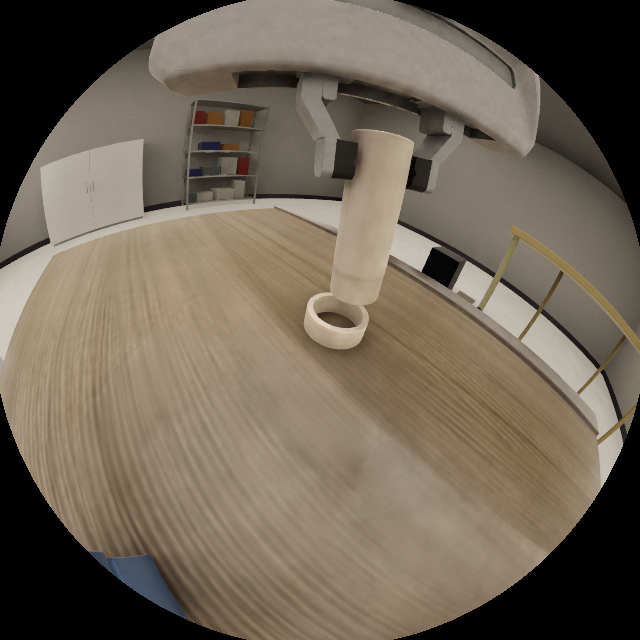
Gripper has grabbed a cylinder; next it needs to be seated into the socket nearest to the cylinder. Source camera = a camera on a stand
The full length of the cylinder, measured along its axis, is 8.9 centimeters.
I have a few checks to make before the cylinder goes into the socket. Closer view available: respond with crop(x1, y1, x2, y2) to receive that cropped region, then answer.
crop(170, 120, 490, 440)
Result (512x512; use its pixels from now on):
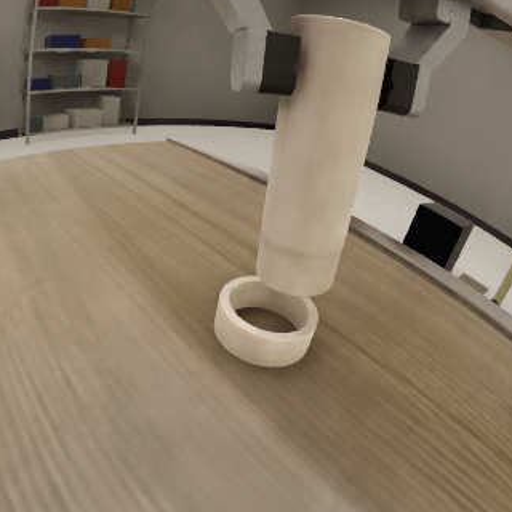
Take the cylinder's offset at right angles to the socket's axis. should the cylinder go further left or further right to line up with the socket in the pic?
further left
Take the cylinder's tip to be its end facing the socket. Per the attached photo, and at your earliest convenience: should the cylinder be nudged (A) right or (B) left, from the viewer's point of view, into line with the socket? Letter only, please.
B
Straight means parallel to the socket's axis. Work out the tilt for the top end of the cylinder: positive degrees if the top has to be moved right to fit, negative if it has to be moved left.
+5°
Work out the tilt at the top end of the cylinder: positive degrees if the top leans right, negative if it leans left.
-5°
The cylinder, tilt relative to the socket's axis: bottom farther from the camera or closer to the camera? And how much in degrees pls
3° farther
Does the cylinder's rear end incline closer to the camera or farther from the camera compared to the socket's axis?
closer
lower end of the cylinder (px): (294, 274)
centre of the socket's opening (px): (270, 304)
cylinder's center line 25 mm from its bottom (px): (307, 213)
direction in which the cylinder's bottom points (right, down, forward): [-0.10, 0.76, 0.64]
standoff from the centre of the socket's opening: 15.1 mm
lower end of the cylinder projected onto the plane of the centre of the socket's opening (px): (283, 306)
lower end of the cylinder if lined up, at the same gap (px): (279, 272)
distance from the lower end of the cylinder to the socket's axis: 5.8 mm
